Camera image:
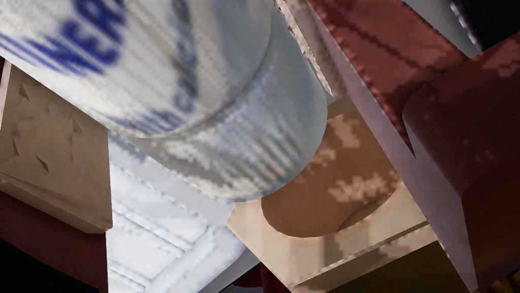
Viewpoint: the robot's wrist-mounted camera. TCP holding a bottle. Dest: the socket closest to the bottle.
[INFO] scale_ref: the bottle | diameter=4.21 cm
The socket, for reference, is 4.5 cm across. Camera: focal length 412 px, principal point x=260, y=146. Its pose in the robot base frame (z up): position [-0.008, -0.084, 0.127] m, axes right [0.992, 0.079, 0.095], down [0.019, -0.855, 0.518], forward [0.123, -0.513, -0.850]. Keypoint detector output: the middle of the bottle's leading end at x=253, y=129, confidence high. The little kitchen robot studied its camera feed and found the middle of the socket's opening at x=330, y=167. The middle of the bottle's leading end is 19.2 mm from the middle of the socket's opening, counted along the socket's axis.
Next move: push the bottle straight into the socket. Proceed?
Not yet. Swing the bottle's back end 22.9 deg away from the camera, pivoting on its leading end. Shift the bottle 11 mm right and 8 mm toward the camera. Then guide it straight in.
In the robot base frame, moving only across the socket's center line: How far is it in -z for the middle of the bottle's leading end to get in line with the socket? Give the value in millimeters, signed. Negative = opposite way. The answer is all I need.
-6
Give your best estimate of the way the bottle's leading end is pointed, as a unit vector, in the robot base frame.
[0.53, -0.75, -0.39]
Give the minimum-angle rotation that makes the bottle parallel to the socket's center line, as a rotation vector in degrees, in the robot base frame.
[-18, -14, 3]
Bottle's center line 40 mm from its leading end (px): x=160, y=28
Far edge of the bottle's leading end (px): x=222, y=86
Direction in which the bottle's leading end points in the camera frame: [0.43, 0.45, 0.78]
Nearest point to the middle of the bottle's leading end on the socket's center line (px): x=294, y=116
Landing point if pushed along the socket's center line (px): x=290, y=176
